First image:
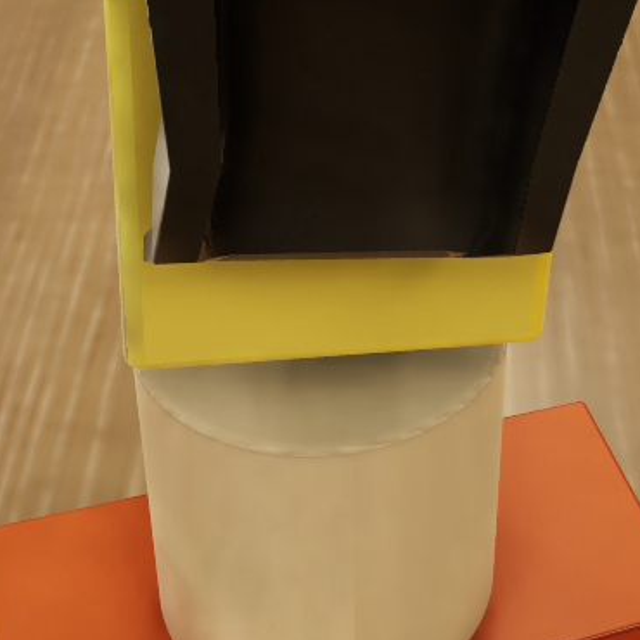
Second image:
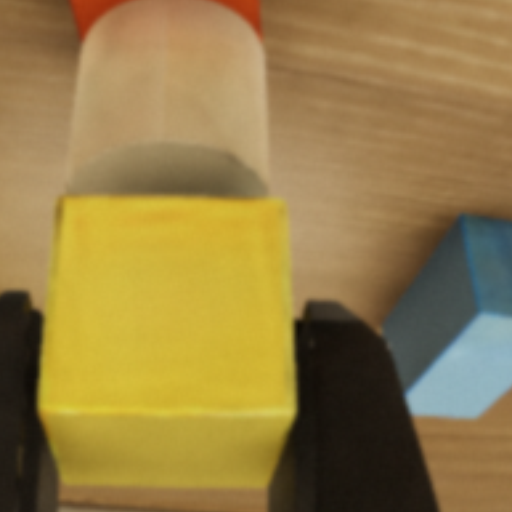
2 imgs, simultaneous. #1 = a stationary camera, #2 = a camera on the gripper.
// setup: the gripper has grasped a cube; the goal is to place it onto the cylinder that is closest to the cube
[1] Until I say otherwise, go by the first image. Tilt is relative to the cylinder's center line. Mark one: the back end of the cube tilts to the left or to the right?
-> right

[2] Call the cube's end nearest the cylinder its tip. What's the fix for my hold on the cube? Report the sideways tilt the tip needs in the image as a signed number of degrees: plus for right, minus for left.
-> 2°

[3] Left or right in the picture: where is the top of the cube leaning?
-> Right

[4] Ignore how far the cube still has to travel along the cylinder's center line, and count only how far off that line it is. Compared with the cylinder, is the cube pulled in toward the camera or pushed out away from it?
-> Pushed out
